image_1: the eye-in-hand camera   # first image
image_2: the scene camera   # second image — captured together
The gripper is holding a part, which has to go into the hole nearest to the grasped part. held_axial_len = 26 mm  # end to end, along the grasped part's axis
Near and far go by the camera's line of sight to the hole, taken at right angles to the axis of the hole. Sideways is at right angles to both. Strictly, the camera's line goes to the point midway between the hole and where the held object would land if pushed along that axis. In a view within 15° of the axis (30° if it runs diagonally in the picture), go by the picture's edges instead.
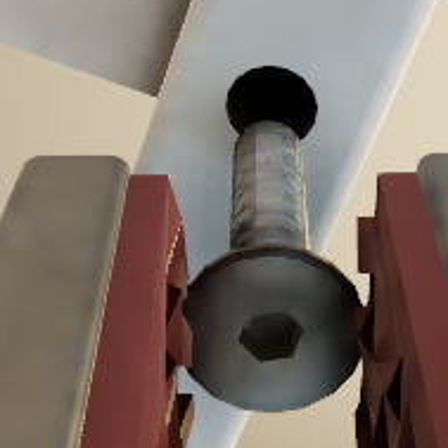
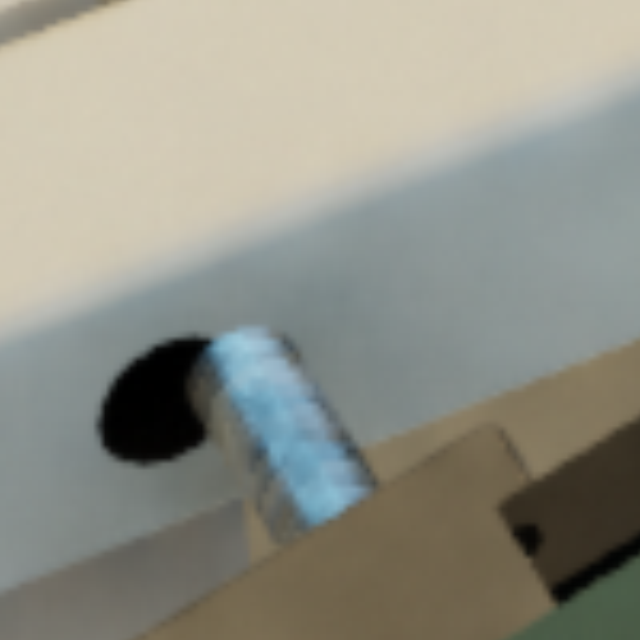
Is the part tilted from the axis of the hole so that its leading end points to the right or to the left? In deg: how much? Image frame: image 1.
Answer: 6 degrees left
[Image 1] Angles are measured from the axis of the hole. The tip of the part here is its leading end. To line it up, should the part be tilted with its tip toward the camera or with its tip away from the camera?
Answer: Tilt it 7° with its tip toward the camera.
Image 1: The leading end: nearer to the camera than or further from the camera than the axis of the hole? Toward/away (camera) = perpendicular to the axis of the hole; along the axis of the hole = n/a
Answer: further
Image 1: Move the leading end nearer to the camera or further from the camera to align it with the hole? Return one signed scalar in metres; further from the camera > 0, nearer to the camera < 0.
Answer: -0.0029
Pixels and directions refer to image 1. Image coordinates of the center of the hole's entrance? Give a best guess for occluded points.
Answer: (271, 107)
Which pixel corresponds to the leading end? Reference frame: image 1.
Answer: (267, 149)
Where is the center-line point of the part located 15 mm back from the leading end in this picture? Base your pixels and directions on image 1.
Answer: (269, 245)
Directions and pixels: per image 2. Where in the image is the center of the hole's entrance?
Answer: (169, 400)
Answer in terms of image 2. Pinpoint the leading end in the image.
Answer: (238, 368)
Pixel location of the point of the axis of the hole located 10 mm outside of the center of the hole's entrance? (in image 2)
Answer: (286, 548)
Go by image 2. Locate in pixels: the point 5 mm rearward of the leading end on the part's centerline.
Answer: (281, 438)
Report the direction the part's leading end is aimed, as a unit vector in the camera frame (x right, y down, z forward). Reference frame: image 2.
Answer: [-0.38, -0.56, 0.74]
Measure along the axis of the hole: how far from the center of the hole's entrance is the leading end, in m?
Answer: 0.0006 m
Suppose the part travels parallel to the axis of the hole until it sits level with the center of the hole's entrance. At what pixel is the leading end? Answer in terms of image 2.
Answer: (231, 359)
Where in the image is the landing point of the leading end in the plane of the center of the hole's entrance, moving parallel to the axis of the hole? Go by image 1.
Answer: (268, 145)
